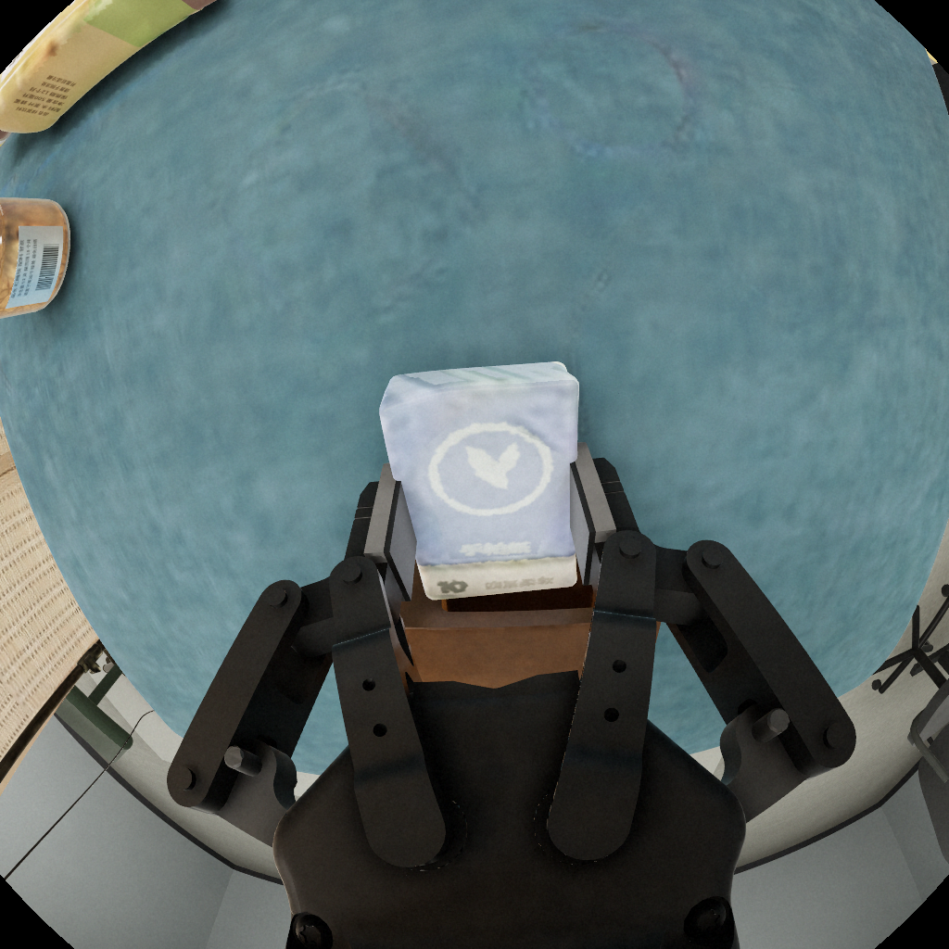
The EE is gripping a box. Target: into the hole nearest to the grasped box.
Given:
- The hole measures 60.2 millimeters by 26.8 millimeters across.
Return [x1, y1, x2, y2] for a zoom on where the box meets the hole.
[320, 250, 760, 690]
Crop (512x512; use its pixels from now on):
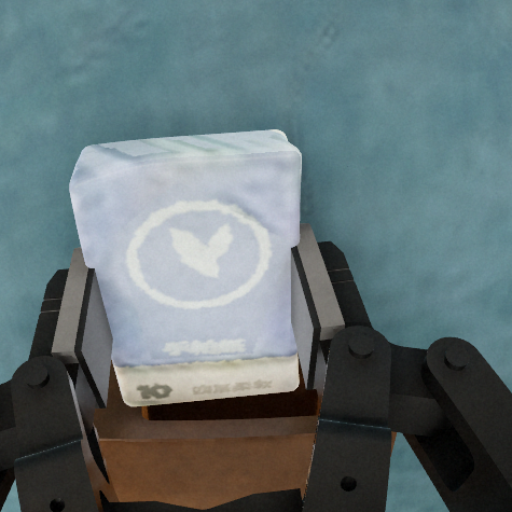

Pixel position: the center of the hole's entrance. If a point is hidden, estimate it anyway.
(233, 392)

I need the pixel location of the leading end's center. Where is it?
(208, 379)

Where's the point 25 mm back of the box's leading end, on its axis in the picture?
(200, 316)

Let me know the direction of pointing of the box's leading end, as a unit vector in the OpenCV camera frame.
[0.12, 0.85, 0.51]

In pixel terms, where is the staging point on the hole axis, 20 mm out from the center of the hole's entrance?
(233, 338)

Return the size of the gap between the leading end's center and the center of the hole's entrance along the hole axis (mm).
4 mm

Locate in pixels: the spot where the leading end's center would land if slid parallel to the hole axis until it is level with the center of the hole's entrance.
(208, 389)

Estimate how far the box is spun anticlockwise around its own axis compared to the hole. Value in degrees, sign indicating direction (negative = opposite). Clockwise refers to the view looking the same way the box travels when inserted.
2

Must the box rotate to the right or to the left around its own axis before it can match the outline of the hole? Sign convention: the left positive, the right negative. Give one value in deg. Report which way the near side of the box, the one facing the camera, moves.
2

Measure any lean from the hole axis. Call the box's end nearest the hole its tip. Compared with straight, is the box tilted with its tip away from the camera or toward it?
It's tilted with its tip away from the camera.

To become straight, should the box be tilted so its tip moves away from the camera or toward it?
It should be tilted so its tip moves toward the camera.

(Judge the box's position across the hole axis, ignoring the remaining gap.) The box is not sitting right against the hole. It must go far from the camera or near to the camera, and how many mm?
Near to the camera, by 2 mm.

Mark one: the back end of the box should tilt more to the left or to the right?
right

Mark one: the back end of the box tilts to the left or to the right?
left

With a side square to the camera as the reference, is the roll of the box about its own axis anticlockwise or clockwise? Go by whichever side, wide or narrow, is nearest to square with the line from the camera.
Clockwise
